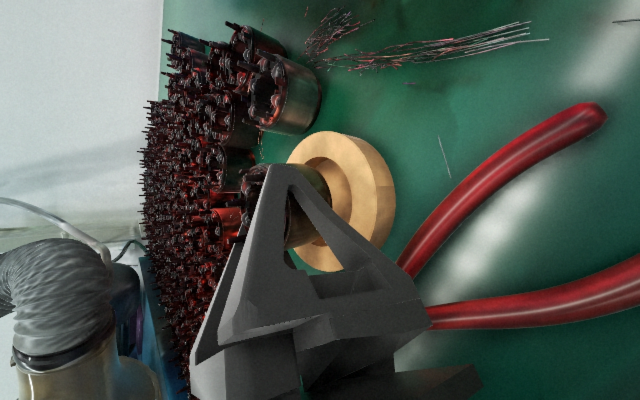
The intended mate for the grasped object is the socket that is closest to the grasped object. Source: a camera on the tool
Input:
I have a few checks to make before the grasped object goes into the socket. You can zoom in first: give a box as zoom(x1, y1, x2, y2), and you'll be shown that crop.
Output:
zoom(210, 100, 400, 290)
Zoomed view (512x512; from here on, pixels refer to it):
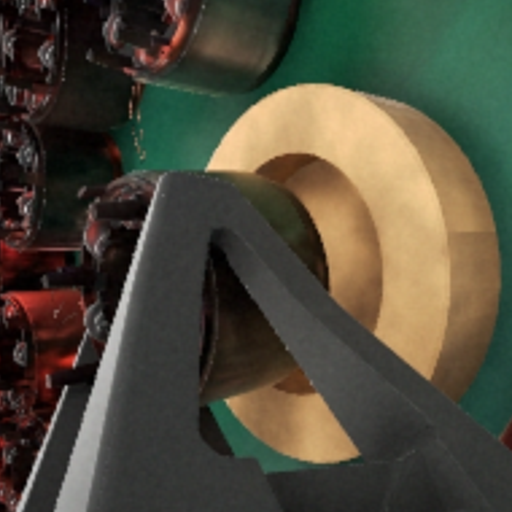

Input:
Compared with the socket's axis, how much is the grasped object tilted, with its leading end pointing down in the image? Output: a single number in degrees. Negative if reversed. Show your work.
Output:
Leading end at (258, 277)
30 mm back along its center line: (143, 293)
If it were straight, that would be at (143, 283)
The difference has a component of 10.3 px down in the image
At about 4.98 px/mm, that's 10.3 / 4.98 = 2.1 mm
Its back end leans asin(2.1 / 30) = 4° that way, so its leading end points up in the image
So: -4

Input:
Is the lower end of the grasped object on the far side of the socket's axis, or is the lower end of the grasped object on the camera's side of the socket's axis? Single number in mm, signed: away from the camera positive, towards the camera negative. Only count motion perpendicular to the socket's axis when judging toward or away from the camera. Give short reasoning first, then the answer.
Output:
Leading end at (258, 277), socket at (289, 274)
Gap along the axis ≈ 2.8 mm
Pushed straight in, it lands at (268, 277)
Its miss has a component of 21.4 px away from the camera
Scale that way ≈ 2.86 px/mm
Offset = 21.4 / 2.86 = 7.5 mm
So: 7.5
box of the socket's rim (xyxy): [218, 152, 382, 395]
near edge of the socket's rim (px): (383, 269)
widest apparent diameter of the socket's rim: 243 px
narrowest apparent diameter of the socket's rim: 164 px
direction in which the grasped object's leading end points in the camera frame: [0.73, -0.10, 0.68]
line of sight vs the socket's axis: 48 deg
